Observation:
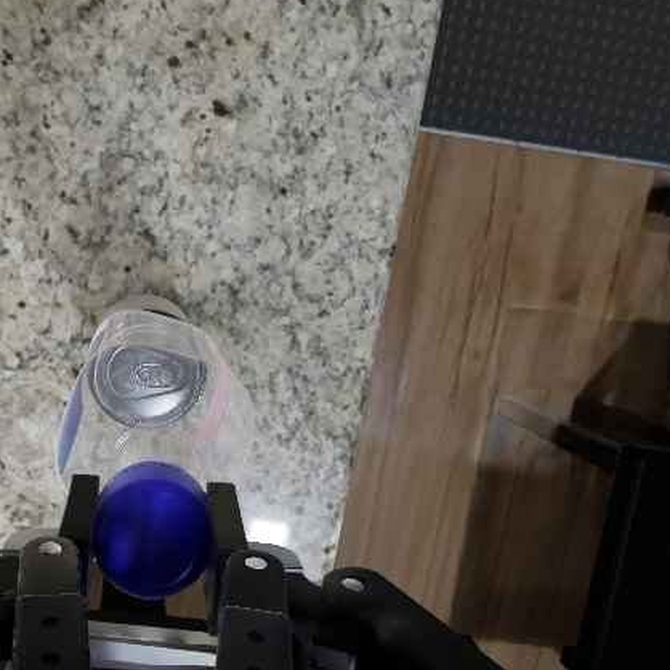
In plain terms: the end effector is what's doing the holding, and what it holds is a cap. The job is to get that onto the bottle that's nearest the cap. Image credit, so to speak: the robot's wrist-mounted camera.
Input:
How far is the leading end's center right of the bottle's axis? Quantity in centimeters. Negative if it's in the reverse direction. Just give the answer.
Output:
-0.28
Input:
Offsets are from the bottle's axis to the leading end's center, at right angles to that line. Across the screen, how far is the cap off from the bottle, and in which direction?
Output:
2.8 mm to the left
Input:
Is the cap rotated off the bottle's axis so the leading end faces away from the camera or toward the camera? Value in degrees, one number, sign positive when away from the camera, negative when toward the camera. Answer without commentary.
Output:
4
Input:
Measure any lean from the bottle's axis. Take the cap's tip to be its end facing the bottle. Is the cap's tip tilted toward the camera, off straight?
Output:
No.
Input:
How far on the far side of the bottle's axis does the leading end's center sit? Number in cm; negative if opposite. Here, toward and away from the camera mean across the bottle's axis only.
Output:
0.16
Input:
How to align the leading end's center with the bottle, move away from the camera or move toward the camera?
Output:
Toward
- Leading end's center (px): x=152, y=517
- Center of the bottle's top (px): x=161, y=497
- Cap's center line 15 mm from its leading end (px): x=152, y=537
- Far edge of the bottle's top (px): x=164, y=540
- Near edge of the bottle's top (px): x=158, y=452
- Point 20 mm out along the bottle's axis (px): x=164, y=525
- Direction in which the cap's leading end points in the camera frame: [0.00, -0.08, 1.00]
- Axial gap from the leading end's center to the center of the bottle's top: 1.00 cm
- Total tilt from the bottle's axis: 4°
